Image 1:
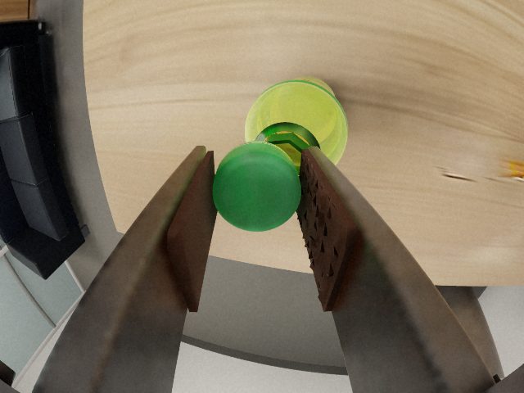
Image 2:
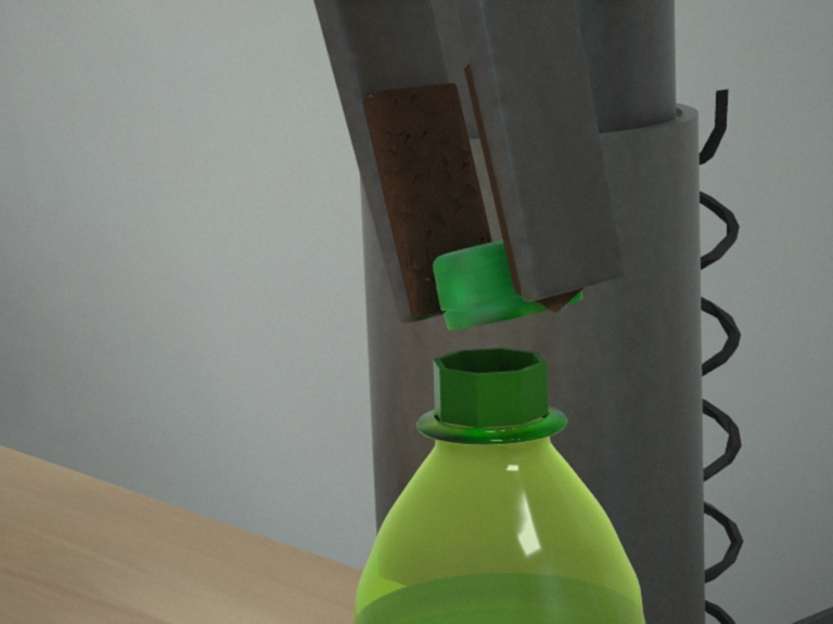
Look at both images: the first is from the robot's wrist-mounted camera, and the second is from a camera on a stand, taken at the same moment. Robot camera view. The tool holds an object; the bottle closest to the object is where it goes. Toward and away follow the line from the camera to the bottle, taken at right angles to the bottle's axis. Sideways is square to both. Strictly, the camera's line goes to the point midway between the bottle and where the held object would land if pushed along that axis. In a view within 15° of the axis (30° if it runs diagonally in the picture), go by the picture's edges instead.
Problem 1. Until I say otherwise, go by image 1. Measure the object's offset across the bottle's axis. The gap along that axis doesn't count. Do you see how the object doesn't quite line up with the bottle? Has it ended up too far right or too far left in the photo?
It's ended up too far left.
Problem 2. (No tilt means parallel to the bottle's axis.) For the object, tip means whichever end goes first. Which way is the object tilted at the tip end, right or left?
Left
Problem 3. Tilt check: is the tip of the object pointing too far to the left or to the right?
left
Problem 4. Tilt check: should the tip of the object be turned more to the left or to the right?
right
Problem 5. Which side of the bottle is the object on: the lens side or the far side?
the far side
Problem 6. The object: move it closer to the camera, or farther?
Closer
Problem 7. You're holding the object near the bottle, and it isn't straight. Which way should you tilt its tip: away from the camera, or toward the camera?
toward
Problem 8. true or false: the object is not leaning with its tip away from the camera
false
